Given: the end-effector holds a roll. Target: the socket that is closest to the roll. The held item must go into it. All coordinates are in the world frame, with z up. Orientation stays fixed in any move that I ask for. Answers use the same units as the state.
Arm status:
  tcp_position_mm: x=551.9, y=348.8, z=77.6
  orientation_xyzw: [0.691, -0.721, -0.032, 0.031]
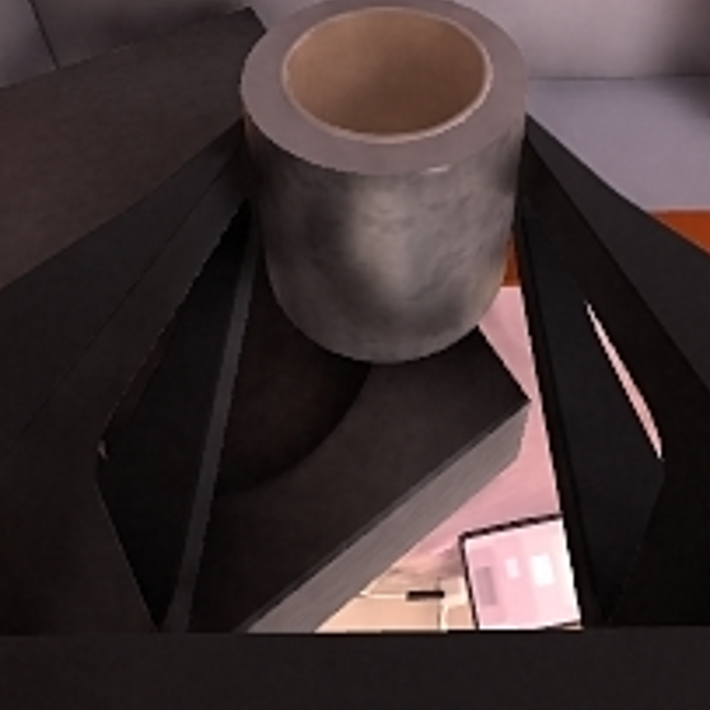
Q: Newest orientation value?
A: [0.691, -0.721, -0.032, 0.031]
